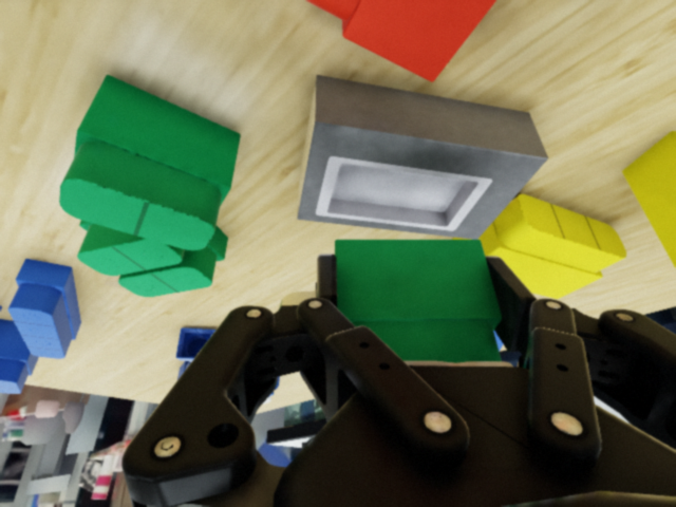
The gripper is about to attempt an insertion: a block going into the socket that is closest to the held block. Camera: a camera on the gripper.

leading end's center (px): [403, 260]
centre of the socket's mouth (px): [399, 198]
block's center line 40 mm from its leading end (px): [413, 342]
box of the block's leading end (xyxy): [334, 238, 481, 278]
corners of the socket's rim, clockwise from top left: [340, 162], [479, 182], [447, 226], [326, 212]
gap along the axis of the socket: 35.7 mm
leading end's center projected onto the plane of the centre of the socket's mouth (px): [395, 200]
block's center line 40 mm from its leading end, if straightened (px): [412, 344]
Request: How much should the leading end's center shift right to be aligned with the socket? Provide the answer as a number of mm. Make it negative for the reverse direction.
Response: 1.9
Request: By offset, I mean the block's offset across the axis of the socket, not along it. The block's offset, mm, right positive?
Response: -1.9 mm
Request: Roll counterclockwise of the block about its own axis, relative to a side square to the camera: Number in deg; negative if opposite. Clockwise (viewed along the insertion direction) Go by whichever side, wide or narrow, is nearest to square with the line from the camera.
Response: -13
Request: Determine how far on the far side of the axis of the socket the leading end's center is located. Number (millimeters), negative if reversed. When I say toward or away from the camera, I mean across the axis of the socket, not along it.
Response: 1.5
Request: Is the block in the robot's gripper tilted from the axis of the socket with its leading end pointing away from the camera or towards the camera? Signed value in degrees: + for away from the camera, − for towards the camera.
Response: 4
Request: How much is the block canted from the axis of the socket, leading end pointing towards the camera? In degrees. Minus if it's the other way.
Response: -4
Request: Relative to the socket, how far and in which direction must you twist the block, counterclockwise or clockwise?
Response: Twist it 10° clockwise.
